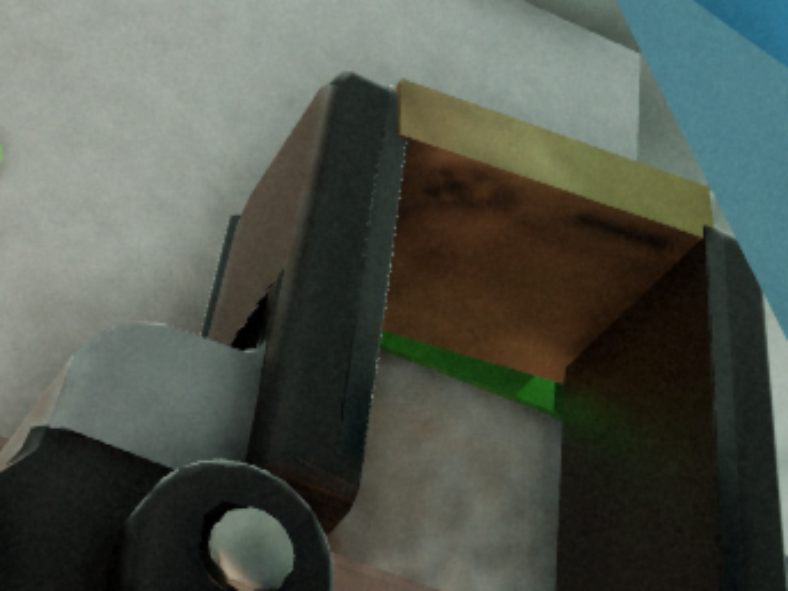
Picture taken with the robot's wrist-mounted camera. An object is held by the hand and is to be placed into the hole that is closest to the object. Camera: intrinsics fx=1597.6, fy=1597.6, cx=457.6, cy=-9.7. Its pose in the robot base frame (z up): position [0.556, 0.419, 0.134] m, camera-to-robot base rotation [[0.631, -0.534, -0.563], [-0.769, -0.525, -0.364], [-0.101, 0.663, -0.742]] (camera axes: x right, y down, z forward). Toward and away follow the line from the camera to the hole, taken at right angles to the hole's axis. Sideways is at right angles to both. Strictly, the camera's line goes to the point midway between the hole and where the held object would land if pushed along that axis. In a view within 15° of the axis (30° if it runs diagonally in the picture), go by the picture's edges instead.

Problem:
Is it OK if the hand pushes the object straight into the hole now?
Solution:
No. Turn the object 7 deg clockwise, as seen from its rear end. Move the object 2 mm away from the viewer. Then slide it straight in.
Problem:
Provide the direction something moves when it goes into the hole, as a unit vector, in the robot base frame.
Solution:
[-0.98, -0.22, 0.00]
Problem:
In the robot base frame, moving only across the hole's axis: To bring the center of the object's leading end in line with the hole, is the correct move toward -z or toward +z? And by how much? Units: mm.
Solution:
-z, 1 mm
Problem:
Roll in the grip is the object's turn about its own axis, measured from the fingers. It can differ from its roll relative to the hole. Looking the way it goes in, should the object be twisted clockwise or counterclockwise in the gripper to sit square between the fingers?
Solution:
It should be twisted clockwise in the gripper.
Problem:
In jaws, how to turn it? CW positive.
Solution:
+7°
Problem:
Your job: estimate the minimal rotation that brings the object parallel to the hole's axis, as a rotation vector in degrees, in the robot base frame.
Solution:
[0, 0, 1]
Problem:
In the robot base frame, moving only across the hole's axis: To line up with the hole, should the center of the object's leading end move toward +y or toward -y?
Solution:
-y
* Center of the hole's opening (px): [414, 326]
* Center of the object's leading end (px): [421, 314]
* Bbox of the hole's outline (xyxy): [259, 240, 557, 411]
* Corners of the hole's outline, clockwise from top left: [273, 240], [557, 353], [553, 411], [259, 297]
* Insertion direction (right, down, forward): [-0.45, 0.63, 0.63]
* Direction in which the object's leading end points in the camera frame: [-0.47, 0.62, 0.63]
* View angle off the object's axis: 42 deg
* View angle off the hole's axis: 41 deg
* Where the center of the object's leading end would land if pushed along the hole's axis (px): [403, 336]
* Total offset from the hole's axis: 2 mm
